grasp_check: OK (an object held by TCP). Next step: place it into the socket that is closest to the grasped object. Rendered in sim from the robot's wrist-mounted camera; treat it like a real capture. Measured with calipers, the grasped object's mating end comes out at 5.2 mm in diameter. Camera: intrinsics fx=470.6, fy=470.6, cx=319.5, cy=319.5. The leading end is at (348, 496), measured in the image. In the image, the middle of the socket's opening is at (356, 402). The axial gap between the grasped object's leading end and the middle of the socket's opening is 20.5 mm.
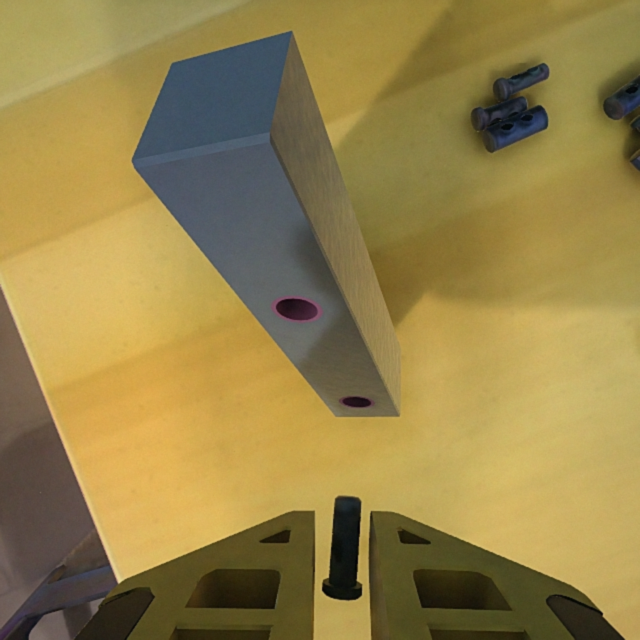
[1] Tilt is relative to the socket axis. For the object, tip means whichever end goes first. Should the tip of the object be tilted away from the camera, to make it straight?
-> Yes
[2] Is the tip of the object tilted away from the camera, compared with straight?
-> No
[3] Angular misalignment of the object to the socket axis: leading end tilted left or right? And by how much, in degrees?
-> 0 degrees
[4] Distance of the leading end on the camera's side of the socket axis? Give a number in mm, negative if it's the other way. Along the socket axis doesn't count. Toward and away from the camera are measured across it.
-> 4.4
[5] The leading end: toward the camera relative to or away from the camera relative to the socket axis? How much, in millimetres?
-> 4.4 mm toward
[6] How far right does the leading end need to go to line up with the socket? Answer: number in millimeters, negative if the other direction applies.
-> 0.5
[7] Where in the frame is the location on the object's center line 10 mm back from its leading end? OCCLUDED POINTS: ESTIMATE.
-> (344, 553)
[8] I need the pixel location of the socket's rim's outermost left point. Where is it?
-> (342, 401)
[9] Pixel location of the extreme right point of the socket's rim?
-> (371, 403)
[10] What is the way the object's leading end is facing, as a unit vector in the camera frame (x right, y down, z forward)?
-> [0.09, -0.96, 0.26]
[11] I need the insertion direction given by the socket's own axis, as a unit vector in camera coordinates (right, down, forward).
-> [0.10, -0.87, 0.49]
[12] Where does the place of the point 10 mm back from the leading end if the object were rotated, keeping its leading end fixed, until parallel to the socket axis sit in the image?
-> (344, 554)
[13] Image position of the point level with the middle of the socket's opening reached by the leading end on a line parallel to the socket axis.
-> (354, 394)
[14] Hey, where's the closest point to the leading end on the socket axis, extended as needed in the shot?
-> (350, 500)
